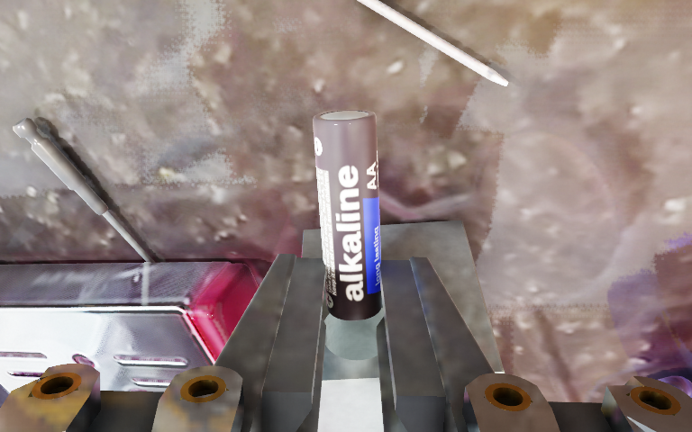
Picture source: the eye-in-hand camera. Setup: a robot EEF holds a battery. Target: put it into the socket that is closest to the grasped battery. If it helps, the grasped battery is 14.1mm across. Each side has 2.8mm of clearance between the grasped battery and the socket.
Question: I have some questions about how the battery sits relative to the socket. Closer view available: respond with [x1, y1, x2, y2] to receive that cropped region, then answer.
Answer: [180, 52, 560, 432]
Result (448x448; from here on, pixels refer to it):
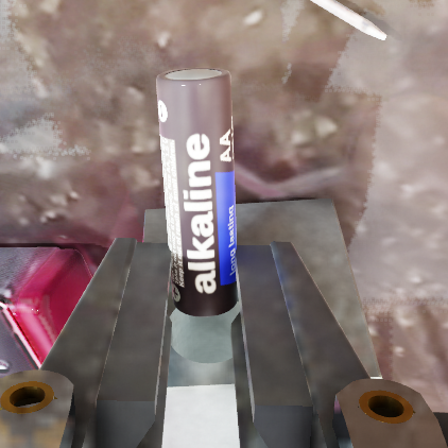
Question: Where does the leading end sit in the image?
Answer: (206, 306)
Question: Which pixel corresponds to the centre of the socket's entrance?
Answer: (209, 326)
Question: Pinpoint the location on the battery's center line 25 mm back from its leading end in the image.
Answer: (200, 198)
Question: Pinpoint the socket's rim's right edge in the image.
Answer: (252, 322)
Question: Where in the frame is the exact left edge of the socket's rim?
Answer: (166, 330)
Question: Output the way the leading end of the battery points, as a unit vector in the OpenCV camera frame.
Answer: [0.05, 0.93, 0.36]
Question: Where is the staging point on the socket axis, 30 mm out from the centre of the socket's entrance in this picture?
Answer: (200, 229)
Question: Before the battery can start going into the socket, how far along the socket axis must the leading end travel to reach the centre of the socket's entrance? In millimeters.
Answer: 9.1 mm
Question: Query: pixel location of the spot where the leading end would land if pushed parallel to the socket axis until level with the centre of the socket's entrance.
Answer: (208, 332)
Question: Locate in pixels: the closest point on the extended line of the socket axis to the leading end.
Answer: (207, 300)
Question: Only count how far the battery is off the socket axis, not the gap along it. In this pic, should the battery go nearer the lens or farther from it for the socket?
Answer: Farther
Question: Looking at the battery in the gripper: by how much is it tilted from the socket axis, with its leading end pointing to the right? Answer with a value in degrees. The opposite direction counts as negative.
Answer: -2
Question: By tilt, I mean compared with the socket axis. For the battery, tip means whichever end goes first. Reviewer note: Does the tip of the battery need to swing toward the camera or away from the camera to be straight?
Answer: The tip needs to swing 18° away from the camera.
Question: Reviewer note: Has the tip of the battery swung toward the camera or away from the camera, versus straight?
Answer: The tip has swung 18° toward the camera.
